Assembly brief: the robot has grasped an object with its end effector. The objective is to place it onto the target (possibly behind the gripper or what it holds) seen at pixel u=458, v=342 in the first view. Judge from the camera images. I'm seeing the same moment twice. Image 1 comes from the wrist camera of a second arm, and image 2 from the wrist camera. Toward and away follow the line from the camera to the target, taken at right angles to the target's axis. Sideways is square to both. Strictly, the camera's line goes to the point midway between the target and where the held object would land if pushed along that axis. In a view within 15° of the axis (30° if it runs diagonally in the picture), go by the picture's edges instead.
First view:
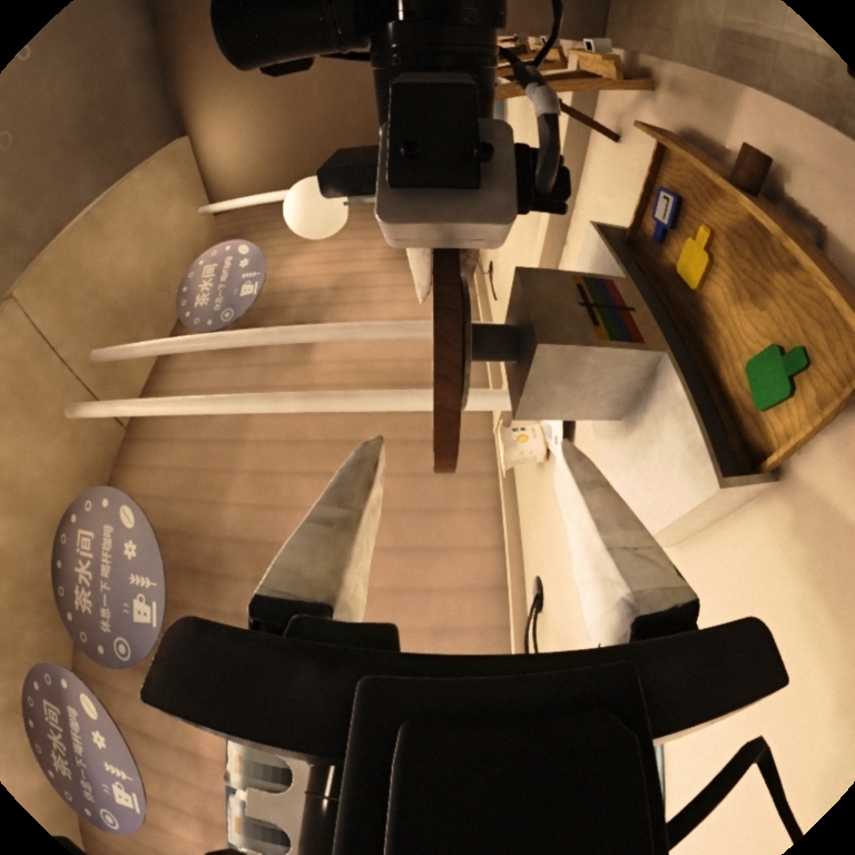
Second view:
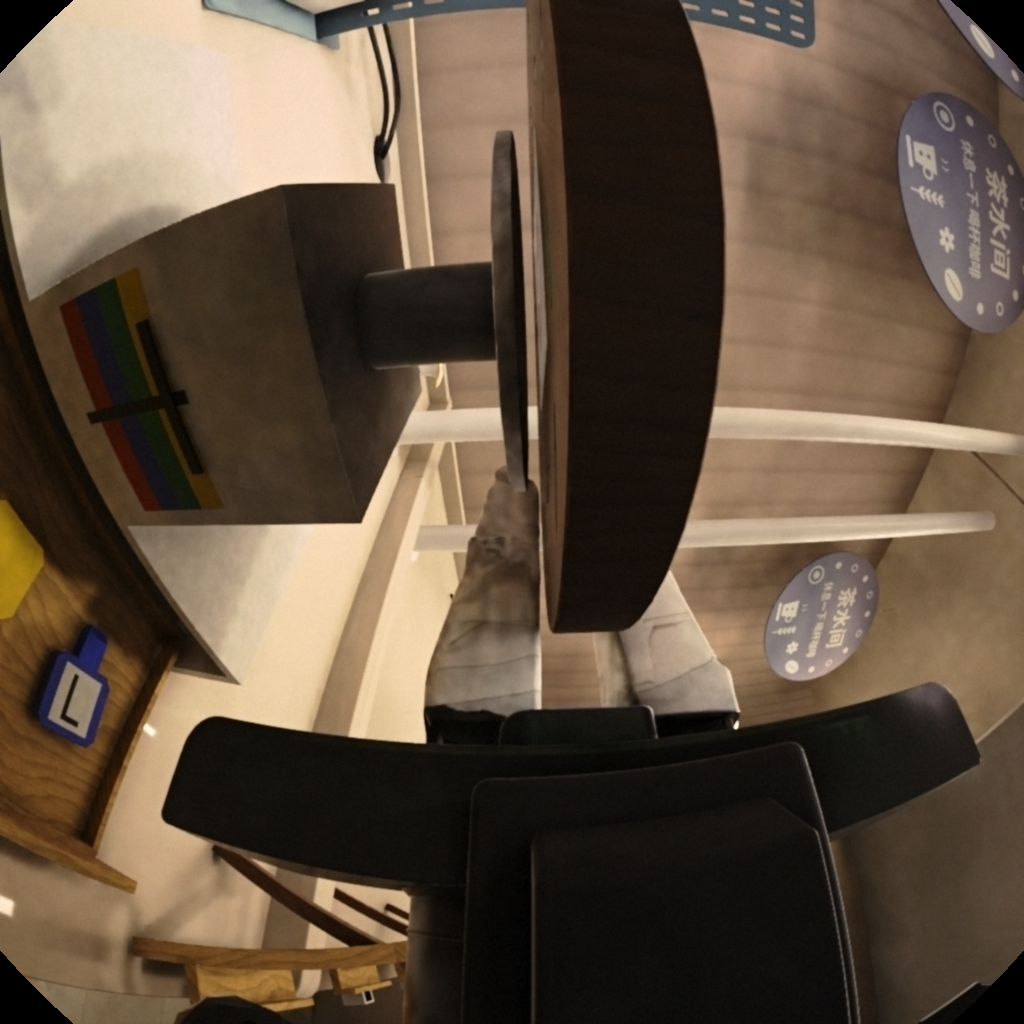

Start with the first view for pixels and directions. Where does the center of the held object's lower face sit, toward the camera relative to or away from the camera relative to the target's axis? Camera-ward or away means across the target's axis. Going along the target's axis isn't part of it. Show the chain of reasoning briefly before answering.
The first view: leading end at [452, 348], target at [458, 342]
The second view: leading end at [538, 282], target at [522, 310]
Let g be the gap along the axis, d the offset away from the first view's camera, and s the offset downward in the first view
s ≈ 3.4 mm
In the first view it looks 3.1 mm out along the axis: 1.0 g + 0.08 d = 3.1
In the second view it looks -6.0 mm across the axis (down is positive): 0.51 d - 0.86 s = -6.0
Solving: g = 3.6 mm, d = -6.0 mm
=> toward

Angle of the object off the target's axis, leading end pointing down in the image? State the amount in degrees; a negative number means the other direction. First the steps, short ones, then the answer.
Leading end at [452, 348]
10 mm back along its center line: [434, 348]
If it were straight, that would be at [434, 348]
The difference has a component of 0.1 px down in the image
At about 1.82 px/mm, that's 0.1 / 1.82 = 0.1 mm
Its tail end leans asin(0.1 / 10) = 1° that way, so its leading end points up in the image
=> -1

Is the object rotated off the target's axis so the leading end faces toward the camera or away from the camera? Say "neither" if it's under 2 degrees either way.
neither
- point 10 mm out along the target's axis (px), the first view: [440, 341]
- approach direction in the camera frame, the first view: [1.00, 0.00, 0.00]
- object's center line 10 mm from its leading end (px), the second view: [587, 282]
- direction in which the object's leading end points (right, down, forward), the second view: [-1.00, 0.02, 0.04]
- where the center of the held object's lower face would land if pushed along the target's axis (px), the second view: [521, 282]
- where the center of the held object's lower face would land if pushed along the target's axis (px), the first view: [459, 348]
